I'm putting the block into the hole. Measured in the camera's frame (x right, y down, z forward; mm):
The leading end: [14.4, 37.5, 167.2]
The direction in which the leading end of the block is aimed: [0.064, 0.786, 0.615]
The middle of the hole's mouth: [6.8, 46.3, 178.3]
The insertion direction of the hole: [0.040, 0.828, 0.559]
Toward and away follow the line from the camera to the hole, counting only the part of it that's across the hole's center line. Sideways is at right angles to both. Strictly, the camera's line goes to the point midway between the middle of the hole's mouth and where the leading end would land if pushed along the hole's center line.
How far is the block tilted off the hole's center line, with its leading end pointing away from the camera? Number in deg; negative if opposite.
+4
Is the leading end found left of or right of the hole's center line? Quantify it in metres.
0.008 m right
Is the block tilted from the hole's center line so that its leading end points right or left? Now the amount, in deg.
1° right
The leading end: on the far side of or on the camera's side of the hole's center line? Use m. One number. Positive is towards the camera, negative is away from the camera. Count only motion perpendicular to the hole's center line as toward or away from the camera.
+0.004
